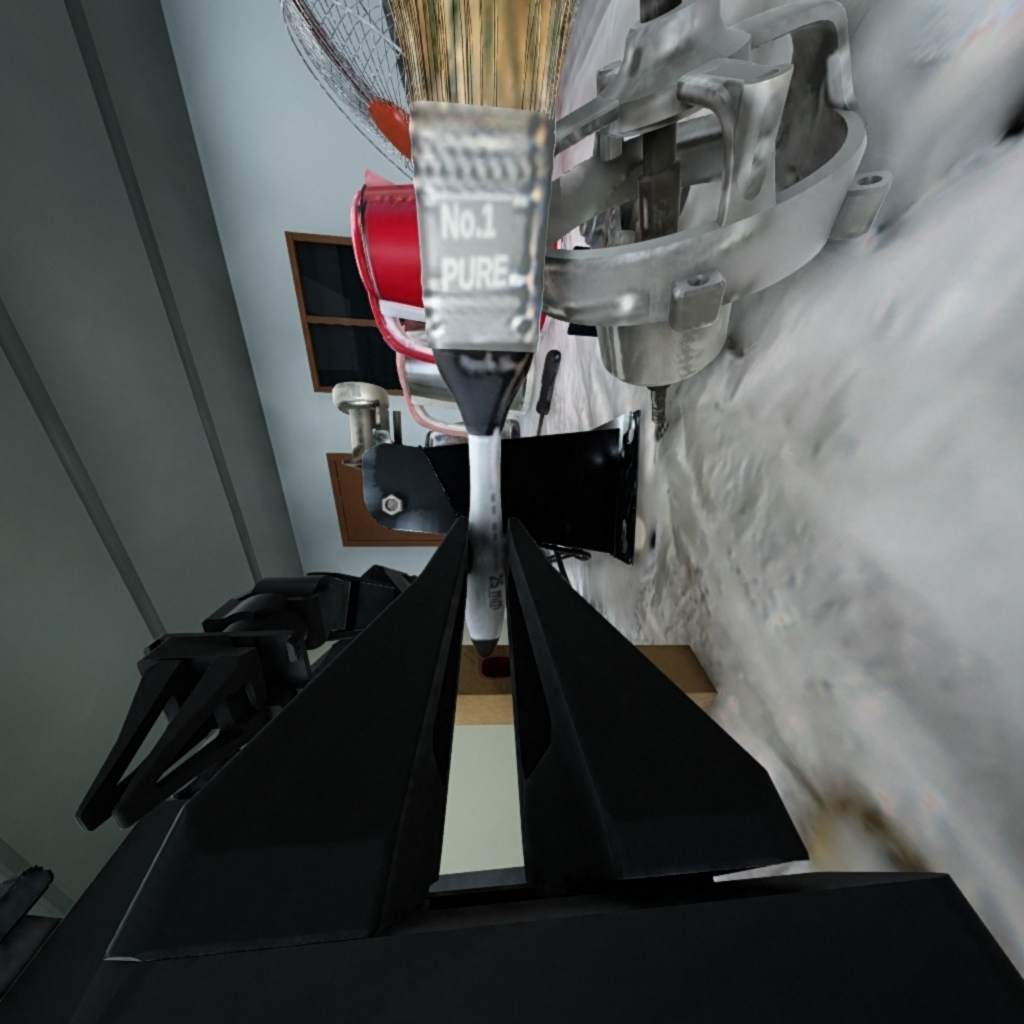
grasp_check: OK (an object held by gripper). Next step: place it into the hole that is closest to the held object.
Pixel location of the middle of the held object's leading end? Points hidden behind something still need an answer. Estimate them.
(485, 654)
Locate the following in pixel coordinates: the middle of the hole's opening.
(498, 667)
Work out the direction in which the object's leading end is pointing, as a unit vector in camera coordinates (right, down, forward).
[-0.02, 0.86, 0.51]
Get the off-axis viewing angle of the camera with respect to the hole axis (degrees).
33.2°
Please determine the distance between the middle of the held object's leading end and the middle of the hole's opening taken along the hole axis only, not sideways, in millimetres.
3.6 mm
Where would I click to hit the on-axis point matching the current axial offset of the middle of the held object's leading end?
(498, 661)
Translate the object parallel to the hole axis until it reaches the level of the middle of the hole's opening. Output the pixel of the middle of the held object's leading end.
(485, 659)
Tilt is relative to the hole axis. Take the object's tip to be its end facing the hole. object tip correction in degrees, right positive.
-2.2
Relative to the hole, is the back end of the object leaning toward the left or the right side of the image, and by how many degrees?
Toward the left side, 2.2 degrees
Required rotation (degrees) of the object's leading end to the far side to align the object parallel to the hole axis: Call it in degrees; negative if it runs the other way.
0.1
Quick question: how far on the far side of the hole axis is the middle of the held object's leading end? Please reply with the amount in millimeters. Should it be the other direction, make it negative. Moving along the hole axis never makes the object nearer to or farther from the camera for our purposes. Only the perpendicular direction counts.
3.1
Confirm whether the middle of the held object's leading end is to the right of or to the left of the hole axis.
left
